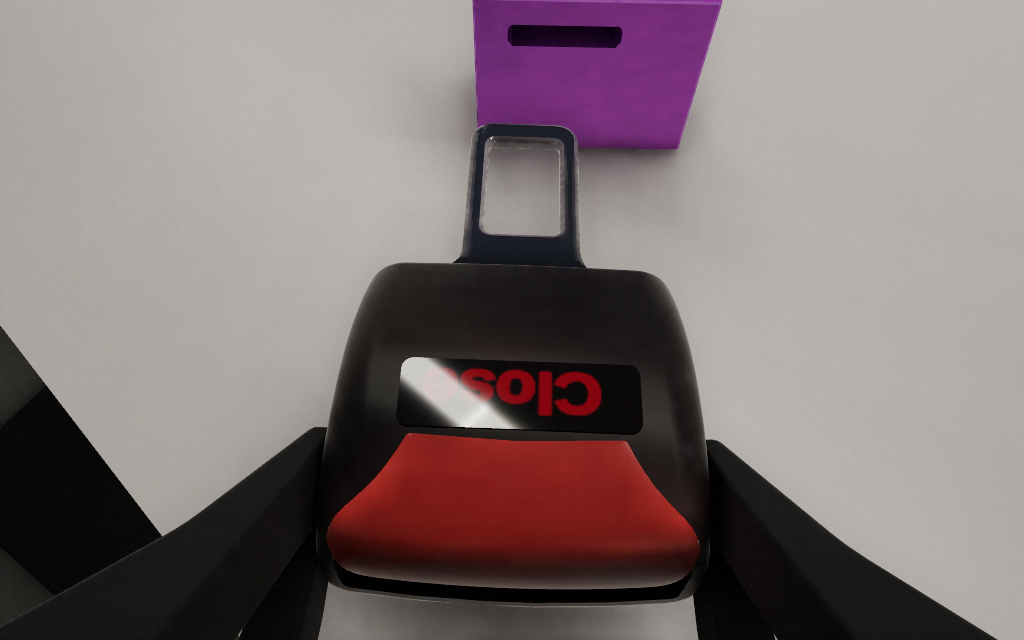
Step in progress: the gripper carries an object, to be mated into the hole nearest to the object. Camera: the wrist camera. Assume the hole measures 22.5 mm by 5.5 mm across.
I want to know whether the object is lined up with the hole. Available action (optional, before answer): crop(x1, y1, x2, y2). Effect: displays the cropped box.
crop(330, 0, 880, 550)
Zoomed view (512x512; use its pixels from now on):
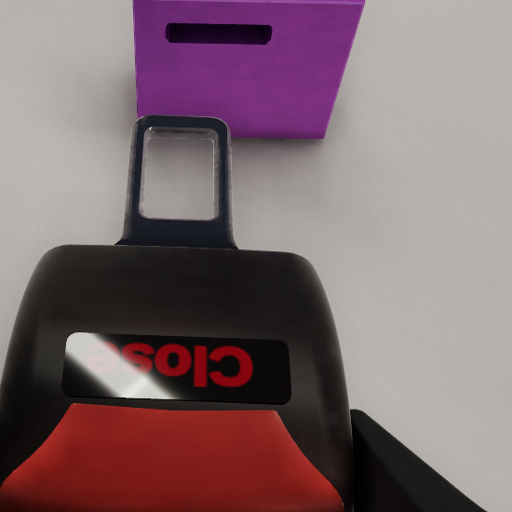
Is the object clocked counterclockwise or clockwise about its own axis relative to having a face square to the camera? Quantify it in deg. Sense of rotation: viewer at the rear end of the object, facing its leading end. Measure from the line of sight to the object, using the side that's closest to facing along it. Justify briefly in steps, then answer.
Across its leading end, its midline runs from [138, 117] to [224, 120]
Square to the camera, that would run from [138, 118] to [225, 120]
So it's rolled about 1° clockwise
So: 1 degree clockwise
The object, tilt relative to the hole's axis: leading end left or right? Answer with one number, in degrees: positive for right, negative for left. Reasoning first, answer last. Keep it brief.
Leading end at [181, 119]
50 mm back along its center line: [175, 322]
If it were straight, that would be at [179, 343]
The difference has a component of 2.9 px left
At about 5.87 px/mm, that's 2.9 / 5.87 = 0.5 mm
Its rear end leans asin(0.5 / 50) = 1° that way, so its leading end points right
So: 1
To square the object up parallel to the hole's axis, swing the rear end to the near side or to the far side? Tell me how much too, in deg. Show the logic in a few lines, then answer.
If it were straight, the object would be seen about 50° from end-on
It's seen about 41° from end-on
Its rear end leans 50 - 41 = 9° to the near side, so its leading end points to the far side
So: 9 degrees to the far side
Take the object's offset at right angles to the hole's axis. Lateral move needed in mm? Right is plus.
7.8 mm
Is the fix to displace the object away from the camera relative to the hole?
No
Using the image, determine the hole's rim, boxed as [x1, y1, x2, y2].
[165, 22, 273, 44]
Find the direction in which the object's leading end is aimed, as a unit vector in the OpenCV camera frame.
[0.03, -0.81, 0.58]
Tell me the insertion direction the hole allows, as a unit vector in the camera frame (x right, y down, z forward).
[0.01, -0.89, 0.45]
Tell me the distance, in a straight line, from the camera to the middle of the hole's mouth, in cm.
17.0 cm
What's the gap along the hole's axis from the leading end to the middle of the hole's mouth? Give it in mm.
19.5 mm
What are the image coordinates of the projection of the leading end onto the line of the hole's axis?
[220, 105]
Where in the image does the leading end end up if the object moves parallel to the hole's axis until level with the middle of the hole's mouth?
[182, 48]
